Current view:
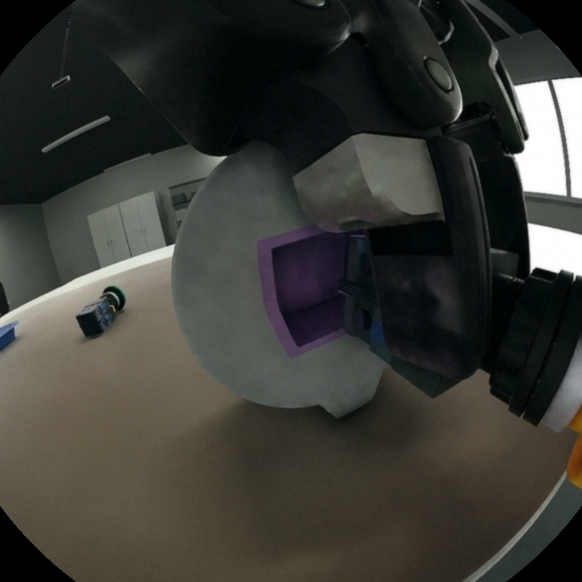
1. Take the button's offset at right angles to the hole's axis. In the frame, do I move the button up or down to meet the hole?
down
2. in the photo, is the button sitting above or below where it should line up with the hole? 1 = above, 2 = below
1
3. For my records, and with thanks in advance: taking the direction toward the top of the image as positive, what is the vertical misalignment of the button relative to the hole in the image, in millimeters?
+5.7 mm
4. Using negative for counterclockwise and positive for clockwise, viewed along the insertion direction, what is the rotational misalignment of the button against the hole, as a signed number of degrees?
+15°
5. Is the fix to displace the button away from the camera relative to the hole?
No
